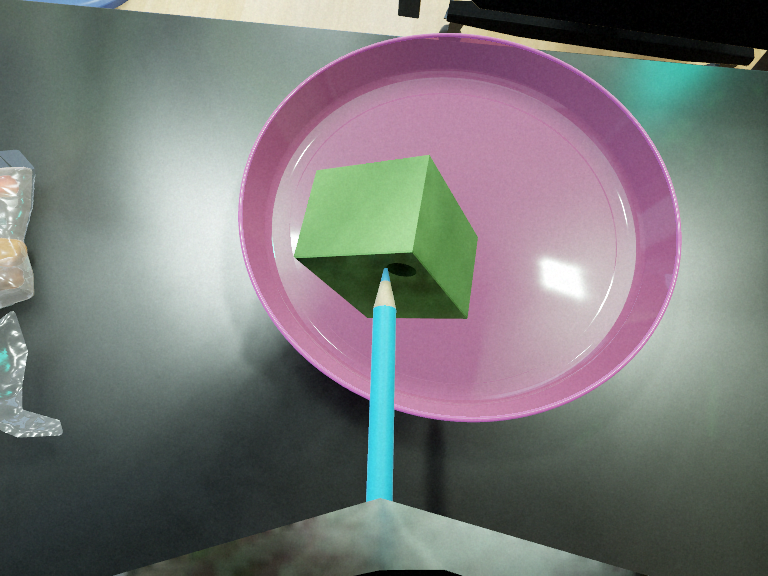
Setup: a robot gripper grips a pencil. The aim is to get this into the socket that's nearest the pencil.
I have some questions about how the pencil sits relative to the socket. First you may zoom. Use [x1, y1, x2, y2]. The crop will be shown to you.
[290, 200, 440, 350]
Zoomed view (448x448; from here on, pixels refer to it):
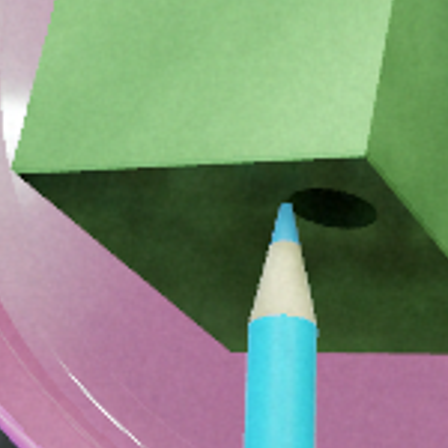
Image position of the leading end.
[286, 202]
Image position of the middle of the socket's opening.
[332, 209]
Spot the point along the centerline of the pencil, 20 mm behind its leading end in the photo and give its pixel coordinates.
[281, 377]
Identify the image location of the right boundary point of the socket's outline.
[377, 217]
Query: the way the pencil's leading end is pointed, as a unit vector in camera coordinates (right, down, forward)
[0.03, -0.92, 0.40]
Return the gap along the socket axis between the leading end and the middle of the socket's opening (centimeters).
0.2 cm
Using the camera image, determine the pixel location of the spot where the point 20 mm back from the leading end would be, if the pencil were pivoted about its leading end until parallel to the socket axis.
[252, 375]
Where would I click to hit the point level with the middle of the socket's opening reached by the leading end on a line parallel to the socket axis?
[289, 185]
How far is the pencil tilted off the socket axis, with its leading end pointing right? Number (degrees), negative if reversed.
-9
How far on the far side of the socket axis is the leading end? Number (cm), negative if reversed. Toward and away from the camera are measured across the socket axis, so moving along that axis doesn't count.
-0.4
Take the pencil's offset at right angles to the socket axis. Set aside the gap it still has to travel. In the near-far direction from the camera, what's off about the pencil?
It's too near the camera.
